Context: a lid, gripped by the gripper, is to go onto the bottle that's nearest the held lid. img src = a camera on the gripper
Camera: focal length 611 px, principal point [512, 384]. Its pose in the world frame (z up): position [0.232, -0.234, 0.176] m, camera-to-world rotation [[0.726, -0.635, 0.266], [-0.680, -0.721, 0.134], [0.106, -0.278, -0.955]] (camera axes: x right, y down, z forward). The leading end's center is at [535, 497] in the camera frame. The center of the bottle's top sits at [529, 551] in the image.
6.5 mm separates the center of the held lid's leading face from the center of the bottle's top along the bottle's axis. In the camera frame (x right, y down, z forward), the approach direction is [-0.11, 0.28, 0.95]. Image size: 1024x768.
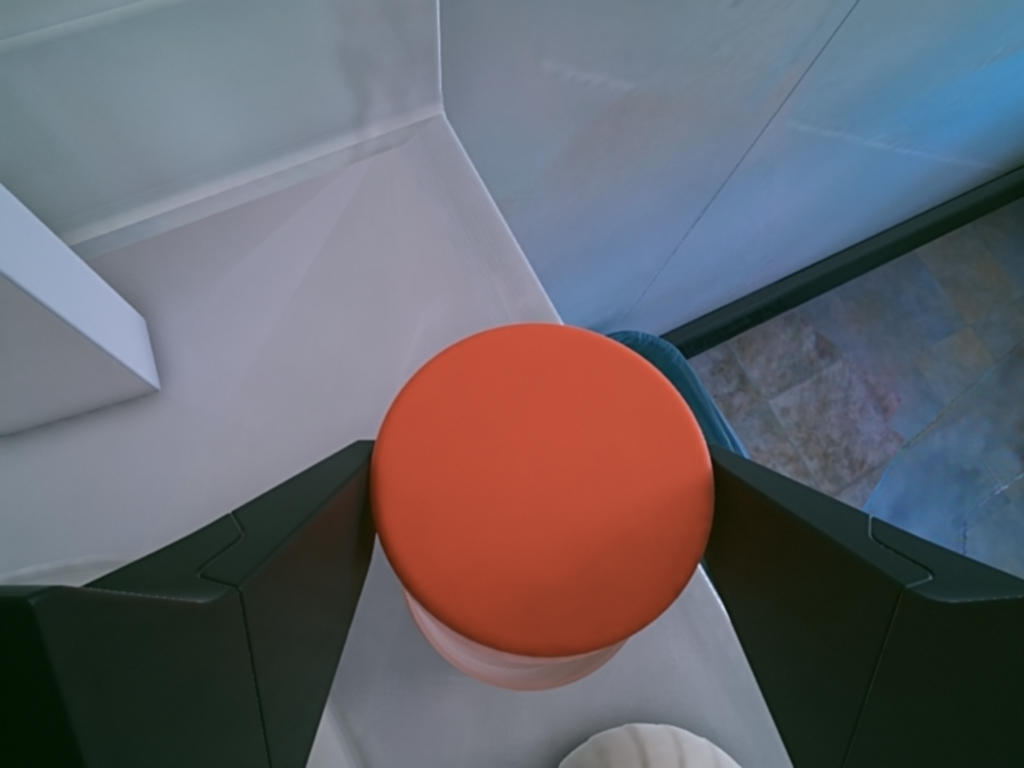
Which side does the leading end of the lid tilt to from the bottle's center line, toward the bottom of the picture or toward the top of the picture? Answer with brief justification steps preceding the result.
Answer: Leading end at [535, 497]
10 mm back along its center line: [539, 481]
If it were straight, that would be at [544, 491]
The difference has a component of 10.3 px toward the top of the picture
At about 5.93 px/mm, that's 10.3 / 5.93 = 1.7 mm
Its tail end leans asin(1.7 / 10) = 10° that way, so its leading end points toward the bottom of the picture
So: down
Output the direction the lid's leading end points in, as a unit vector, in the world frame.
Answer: [-0.07, -0.17, -0.98]
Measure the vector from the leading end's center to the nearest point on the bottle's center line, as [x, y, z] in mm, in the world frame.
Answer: [-6.7, -6.8, 0.0]
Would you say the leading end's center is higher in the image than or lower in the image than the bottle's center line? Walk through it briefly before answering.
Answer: Leading end at [535, 497], bottle at [529, 551]
Gap along the axis ≈ 6.5 mm
Pushed straight on, it lands at [530, 501]
Its miss has a component of 50.7 px toward the top of the picture
Scale that way ≈ 5.31 px/mm
Offset = 50.7 / 5.31 = 9.5 mm
So: higher
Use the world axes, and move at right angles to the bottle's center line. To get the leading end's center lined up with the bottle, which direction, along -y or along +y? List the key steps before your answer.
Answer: Move right ≈ -0.3 mm, along [0.73, -0.68, 0.00]
Move toward the bottom of the picture ≈ 9.5 mm, along [-0.68, -0.73, 0.00]
y: -0.3 × -0.68 + 9.5 × -0.73 = -6.7 mm
So: -y
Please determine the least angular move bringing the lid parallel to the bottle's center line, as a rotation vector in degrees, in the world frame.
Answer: [10, -4, 0]
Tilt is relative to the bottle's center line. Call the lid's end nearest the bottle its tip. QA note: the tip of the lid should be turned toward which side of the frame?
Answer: Left
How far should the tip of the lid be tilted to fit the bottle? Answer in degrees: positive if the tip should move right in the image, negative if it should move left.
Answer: -4°
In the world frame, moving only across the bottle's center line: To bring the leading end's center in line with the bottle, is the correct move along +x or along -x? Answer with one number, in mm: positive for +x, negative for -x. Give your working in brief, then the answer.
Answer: Move right ≈ -0.3 mm, along [0.73, -0.68, 0.00]
Move toward the bottom of the picture ≈ 9.5 mm, along [-0.68, -0.73, 0.00]
x: -0.3 × 0.73 + 9.5 × -0.68 = -6.7 mm
So: -6.7
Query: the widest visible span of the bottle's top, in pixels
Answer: 265 px
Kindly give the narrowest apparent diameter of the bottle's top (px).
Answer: 249 px
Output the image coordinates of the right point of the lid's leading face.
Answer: [684, 496]
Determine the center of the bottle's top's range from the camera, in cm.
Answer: 12.1 cm
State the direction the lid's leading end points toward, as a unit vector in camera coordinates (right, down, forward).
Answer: [-0.04, 0.44, 0.90]
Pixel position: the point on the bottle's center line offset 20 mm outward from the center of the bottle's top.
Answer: [546, 549]
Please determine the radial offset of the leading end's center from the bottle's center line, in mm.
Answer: 9.5 mm
